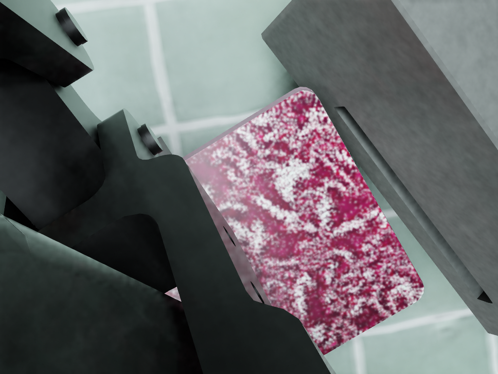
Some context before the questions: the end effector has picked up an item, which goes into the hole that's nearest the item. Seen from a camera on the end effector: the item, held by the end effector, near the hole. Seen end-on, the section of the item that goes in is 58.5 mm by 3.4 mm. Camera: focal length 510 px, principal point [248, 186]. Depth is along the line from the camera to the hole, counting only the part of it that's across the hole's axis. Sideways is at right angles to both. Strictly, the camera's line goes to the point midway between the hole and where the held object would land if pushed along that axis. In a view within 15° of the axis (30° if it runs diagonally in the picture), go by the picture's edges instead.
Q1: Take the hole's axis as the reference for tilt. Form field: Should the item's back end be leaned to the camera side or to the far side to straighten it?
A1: The back end should be leaned 13° to the camera side.
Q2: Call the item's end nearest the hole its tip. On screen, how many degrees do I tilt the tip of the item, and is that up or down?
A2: 13°, up
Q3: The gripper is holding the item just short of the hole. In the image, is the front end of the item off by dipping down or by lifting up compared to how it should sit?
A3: down
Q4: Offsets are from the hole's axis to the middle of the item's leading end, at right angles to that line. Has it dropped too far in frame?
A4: No
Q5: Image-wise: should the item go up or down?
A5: Down
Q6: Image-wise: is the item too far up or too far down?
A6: Too far up
